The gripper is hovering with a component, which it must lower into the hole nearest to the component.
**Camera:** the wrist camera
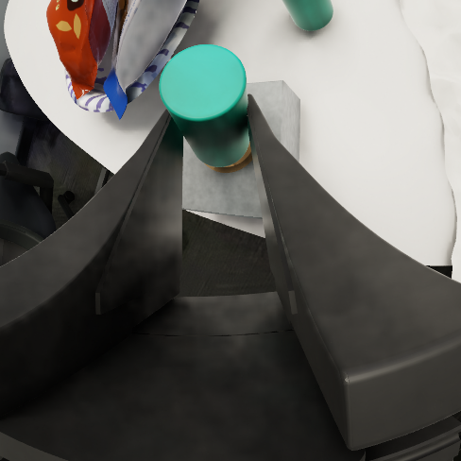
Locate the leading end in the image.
[220, 139]

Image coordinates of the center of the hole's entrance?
[226, 135]

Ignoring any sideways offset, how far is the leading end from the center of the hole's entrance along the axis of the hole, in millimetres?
7.7 mm

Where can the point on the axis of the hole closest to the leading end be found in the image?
[220, 133]

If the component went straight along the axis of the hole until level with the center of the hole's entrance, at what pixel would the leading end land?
[227, 141]

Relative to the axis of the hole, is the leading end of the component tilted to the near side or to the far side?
Far side

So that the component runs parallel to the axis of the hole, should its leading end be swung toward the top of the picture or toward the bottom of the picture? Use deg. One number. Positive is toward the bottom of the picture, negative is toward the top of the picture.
-17

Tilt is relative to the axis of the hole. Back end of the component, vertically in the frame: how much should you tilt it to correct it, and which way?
17°, down

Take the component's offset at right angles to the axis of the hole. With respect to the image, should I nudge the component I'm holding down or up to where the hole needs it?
up

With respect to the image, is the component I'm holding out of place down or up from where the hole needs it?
down

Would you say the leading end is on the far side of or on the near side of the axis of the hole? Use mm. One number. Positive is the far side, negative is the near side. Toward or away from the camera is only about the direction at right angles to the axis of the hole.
-1.0

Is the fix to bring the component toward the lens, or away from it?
Away from the lens, 1.0 mm.
